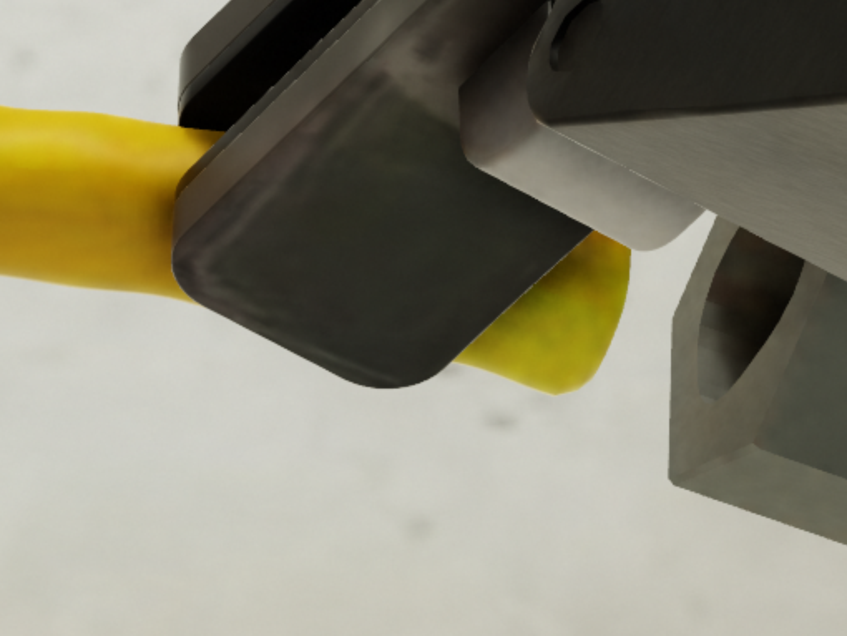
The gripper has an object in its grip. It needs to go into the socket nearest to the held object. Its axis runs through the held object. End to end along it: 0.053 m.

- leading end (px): [618, 308]
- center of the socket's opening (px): [755, 279]
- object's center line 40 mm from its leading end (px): [54, 201]
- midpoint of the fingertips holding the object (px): [295, 239]
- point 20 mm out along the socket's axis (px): [495, 186]
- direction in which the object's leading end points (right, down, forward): [0.96, 0.19, 0.20]
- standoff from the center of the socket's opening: 9.2 mm
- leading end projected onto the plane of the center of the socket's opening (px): [738, 351]
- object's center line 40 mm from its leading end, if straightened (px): [86, 121]

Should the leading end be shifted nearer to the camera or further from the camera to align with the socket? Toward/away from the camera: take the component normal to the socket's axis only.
further

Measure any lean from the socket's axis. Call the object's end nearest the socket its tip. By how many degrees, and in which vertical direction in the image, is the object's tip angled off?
8° up

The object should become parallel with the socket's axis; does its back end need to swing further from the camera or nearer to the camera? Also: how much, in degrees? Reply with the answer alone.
nearer, 5°

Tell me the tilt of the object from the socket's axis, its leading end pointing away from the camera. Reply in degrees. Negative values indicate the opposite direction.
-5
